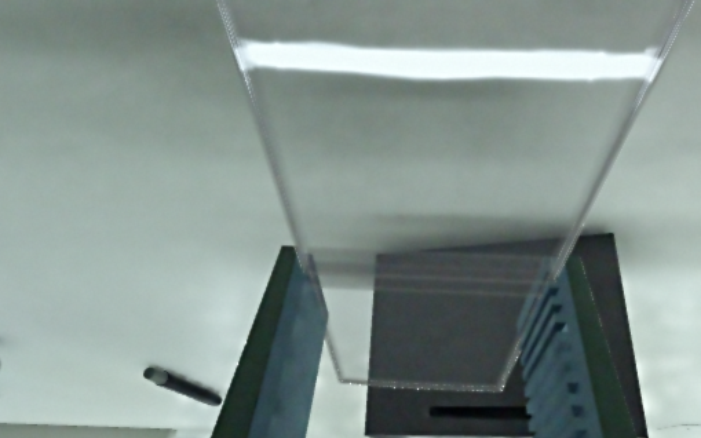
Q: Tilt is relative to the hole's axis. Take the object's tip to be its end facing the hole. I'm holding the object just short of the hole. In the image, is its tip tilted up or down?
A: Down
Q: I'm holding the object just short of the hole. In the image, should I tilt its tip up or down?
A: Up
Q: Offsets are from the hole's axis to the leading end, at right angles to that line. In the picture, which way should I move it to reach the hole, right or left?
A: right
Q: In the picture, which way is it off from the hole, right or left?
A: left
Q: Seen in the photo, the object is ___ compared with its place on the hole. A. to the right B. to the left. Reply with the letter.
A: B
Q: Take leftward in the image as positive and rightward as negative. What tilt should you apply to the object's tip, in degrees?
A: -12°
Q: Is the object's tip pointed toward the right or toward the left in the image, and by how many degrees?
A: Toward the left, 12°
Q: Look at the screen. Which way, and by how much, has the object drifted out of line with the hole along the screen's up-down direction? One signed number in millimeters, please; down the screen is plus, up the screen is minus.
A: -8 mm
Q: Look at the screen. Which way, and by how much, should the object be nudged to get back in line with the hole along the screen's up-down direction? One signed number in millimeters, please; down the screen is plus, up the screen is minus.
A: +8 mm
